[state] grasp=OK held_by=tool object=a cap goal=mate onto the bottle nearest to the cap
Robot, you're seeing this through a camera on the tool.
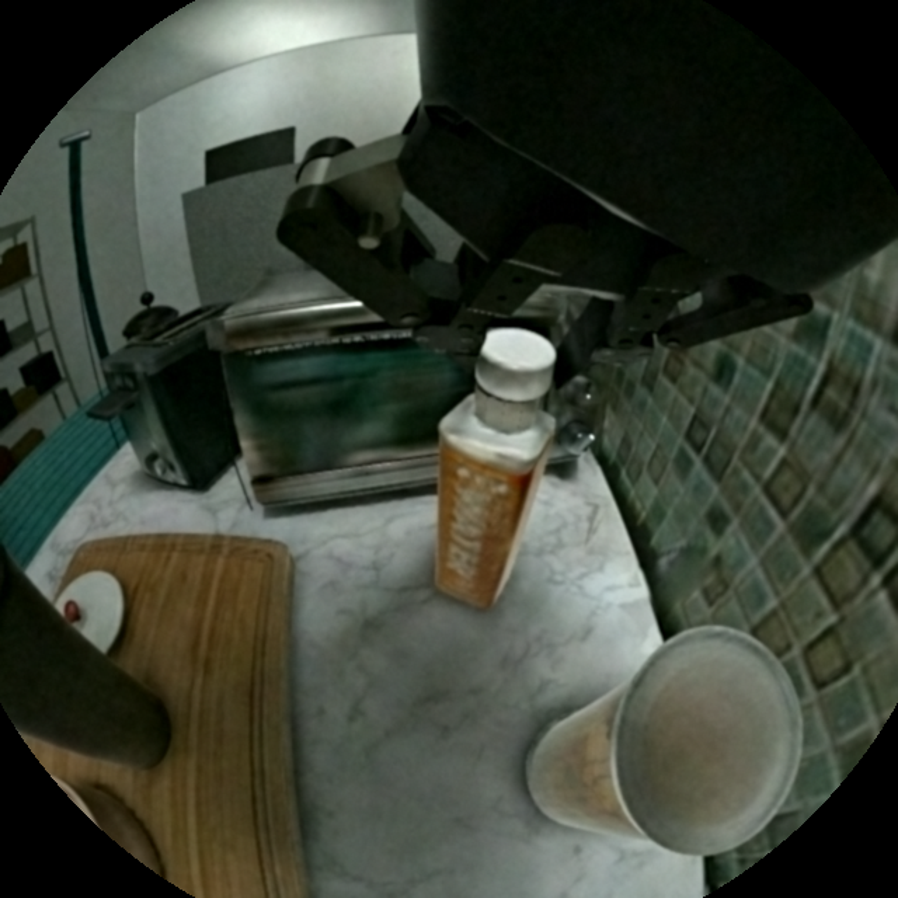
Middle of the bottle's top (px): (508, 386)
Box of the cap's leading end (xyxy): [475, 357, 549, 402]
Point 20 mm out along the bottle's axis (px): (513, 353)
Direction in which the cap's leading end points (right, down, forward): [-0.02, 0.67, 0.74]
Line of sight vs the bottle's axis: 64 degrees
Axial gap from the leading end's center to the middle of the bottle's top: 5.1 mm
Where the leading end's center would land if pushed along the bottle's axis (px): (511, 386)
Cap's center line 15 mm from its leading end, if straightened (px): (516, 352)

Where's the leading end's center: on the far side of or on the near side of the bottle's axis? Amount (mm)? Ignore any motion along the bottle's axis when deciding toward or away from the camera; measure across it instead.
1.9 mm to the far side

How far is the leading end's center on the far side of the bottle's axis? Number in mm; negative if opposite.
1.9

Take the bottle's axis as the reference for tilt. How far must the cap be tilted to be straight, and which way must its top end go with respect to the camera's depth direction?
11 degrees, top end away from the camera

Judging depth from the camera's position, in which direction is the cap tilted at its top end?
Toward the camera's position
